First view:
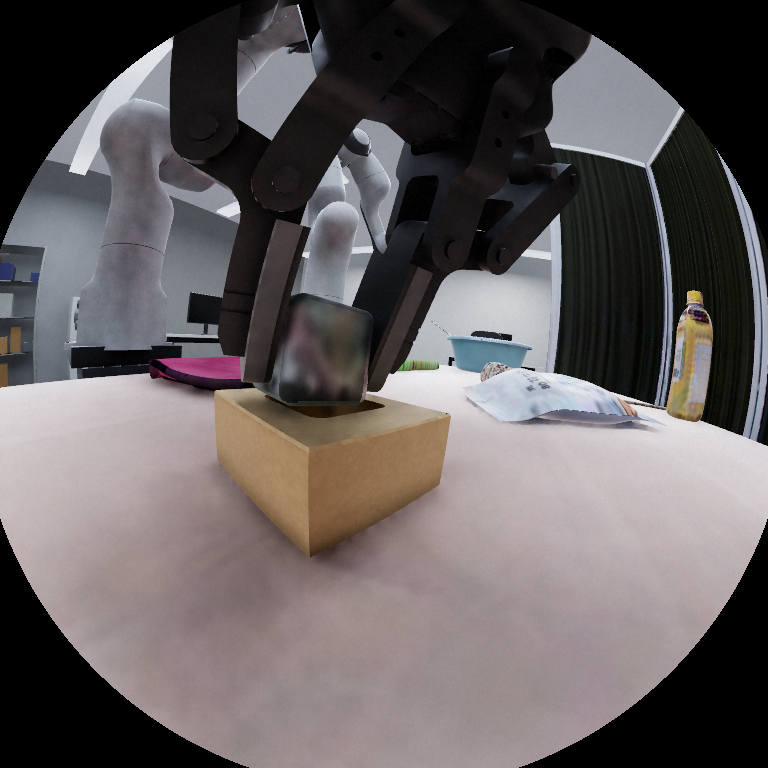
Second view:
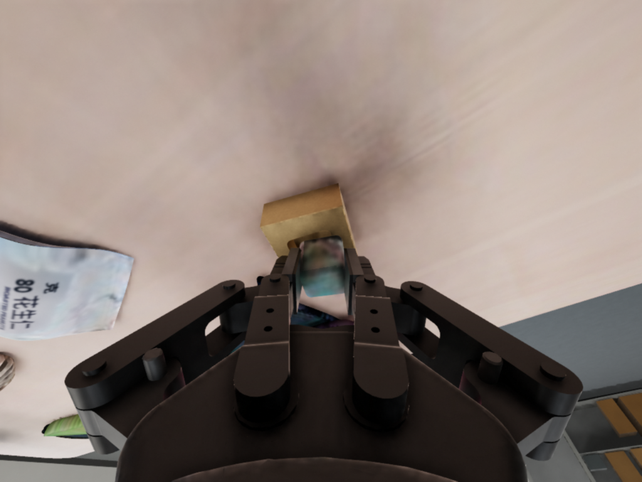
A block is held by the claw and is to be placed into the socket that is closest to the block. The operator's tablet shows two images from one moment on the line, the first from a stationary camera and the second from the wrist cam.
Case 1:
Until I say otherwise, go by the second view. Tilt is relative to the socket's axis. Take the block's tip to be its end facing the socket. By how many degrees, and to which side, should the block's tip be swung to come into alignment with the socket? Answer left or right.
4 degrees, left

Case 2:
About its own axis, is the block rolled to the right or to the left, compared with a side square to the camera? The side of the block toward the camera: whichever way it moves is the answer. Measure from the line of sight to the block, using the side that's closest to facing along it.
left

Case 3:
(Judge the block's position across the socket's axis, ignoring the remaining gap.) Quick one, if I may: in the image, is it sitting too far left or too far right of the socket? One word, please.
right

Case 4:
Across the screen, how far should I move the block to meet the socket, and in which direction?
6.1 mm to the left

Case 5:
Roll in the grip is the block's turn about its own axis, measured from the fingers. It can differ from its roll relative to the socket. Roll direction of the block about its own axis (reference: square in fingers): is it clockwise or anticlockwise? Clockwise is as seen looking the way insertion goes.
anticlockwise

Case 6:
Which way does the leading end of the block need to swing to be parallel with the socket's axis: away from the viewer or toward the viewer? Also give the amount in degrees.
1 degree away

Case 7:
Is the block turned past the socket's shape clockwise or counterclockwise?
clockwise

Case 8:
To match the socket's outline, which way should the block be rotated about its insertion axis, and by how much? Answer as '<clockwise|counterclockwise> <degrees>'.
counterclockwise 5

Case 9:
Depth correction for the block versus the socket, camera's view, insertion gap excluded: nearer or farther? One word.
farther

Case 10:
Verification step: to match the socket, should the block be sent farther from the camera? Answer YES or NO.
YES
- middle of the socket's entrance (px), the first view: (324, 400)
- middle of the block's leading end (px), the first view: (305, 397)
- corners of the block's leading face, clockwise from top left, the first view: (249, 388), (319, 391), (370, 407), (285, 408)
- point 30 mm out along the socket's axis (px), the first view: (333, 295)
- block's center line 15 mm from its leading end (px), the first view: (312, 342)
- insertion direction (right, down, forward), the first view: [-0.10, 0.99, 0.13]
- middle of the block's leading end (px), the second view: (323, 250)
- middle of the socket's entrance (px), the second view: (313, 251)
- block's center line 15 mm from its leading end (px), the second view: (323, 269)
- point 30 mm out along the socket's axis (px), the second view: (315, 290)
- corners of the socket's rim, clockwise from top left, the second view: (283, 240), (329, 228), (340, 261), (300, 270)
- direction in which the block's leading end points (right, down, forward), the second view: [0.01, -0.71, 0.71]
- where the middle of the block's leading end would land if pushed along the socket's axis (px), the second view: (323, 249)
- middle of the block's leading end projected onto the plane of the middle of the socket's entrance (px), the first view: (305, 402)
